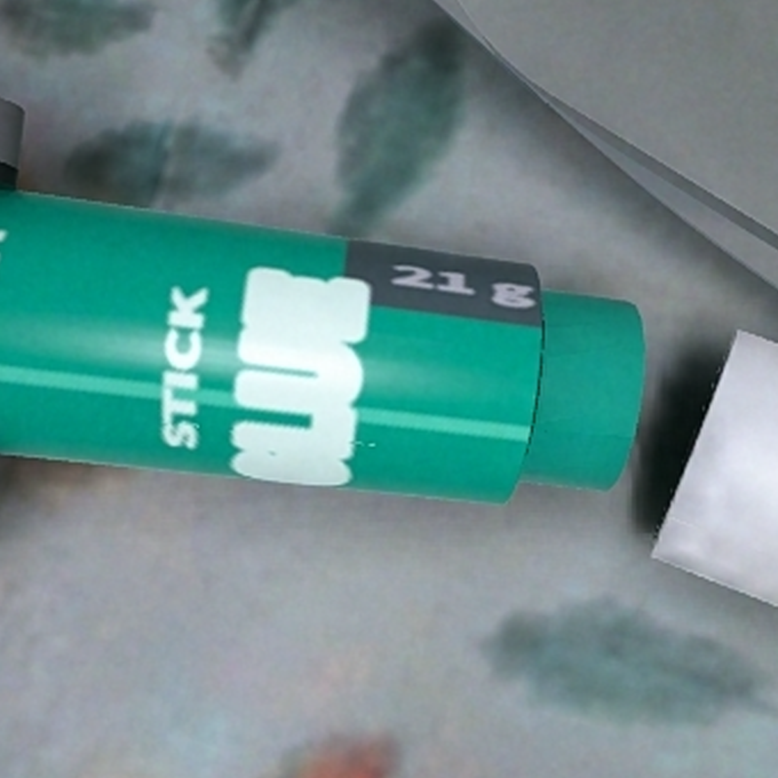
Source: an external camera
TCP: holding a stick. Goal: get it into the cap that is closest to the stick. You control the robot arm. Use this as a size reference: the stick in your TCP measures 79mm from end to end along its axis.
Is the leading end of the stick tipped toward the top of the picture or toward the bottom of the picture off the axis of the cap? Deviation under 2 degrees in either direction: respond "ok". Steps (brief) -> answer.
Leading end at [615, 397]
50 mm back along its center line: [99, 334]
If it were straight, that would be at [183, 237]
The difference has a component of 111.6 px toward the bottom of the picture
At about 9.9 px/mm, that's 111.6 / 9.9 = 11.3 mm
Its tail end leans asin(11.3 / 50) = 13° that way, so its leading end points toward the top of the picture
Answer: up
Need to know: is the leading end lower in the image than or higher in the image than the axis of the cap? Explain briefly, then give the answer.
Leading end at [615, 397], cap at [692, 443]
Gap along the axis ≈ 8.9 mm
Pushed straight in, it lands at [698, 428]
Its miss has a component of 16.4 px toward the top of the picture
Scale that way ≈ 10.01 px/mm
Offset = 16.4 / 10.01 = 1.6 mm
Answer: higher
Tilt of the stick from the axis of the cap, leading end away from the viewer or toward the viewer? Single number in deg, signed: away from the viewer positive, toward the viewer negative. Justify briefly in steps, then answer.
If it were straight, the stick would be seen about 94° from end-on
It's seen about 74° from end-on
Its tail end leans 94 - 74 = 20° toward the viewer, so its leading end points away from the viewer
Answer: 20
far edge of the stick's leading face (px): [591, 396]
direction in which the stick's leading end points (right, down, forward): [0.98, 0.11, 0.16]
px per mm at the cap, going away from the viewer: 0.2
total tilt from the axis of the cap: 23 degrees
